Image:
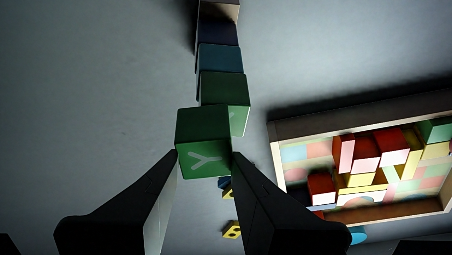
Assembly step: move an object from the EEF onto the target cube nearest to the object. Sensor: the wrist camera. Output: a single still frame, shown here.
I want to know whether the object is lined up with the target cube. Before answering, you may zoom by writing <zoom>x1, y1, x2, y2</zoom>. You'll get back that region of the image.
<zoom>130, 50, 290, 210</zoom>
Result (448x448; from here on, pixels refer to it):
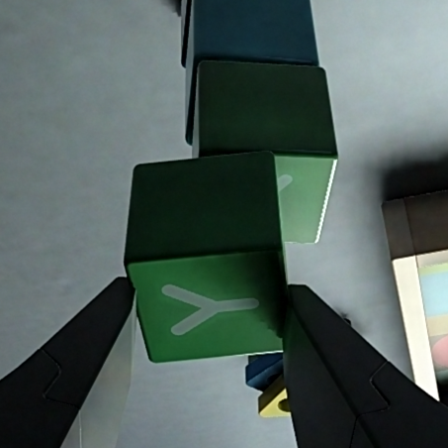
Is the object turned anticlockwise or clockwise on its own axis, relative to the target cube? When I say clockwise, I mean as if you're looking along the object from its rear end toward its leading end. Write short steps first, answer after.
Across its leading end, its midline runs from (144, 216) to (280, 202)
Matched to the target cube, that would run from (143, 206) to (280, 212)
So it's rolled about 11° anticlockwise
Final answer: Anticlockwise
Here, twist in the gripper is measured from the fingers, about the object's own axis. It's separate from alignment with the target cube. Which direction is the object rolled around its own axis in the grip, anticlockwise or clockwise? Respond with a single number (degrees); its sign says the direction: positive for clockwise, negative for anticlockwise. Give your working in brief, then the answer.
Across its leading end, its midline runs from (144, 216) to (280, 202)
Square in the fingers, that would run from (143, 206) to (280, 212)
So it's rolled about 11° anticlockwise
Final answer: -11
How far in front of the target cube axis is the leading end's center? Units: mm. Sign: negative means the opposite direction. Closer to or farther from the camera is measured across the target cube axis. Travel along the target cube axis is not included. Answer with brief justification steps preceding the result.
Leading end at (212, 209), target cube at (262, 200)
Gap along the axis ≈ 2.6 mm
Pushed straight on, it lands at (212, 200)
Its miss has a component of 2.5 px toward the viewer
Scale that way ≈ 3.16 px/mm
Offset = 2.5 / 3.16 = 0.8 mm
Final answer: 0.8
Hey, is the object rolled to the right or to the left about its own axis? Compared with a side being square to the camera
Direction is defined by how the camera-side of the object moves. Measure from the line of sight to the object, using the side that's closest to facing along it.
Left
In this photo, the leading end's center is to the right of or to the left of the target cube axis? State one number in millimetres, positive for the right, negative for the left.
-10.9
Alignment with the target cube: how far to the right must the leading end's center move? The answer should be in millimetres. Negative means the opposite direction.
10.9
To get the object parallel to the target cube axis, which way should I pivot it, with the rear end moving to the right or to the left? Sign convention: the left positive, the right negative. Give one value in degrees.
0
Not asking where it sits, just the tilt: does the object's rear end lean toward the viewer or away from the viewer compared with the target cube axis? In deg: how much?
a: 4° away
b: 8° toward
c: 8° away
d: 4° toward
b
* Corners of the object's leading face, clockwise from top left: (131, 161), (274, 147), (285, 252), (155, 265)
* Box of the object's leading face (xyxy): [131, 147, 285, 265]
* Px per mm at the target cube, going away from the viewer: 3.1
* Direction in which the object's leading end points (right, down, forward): [-0.05, -0.65, 0.76]
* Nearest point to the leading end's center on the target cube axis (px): (263, 209)
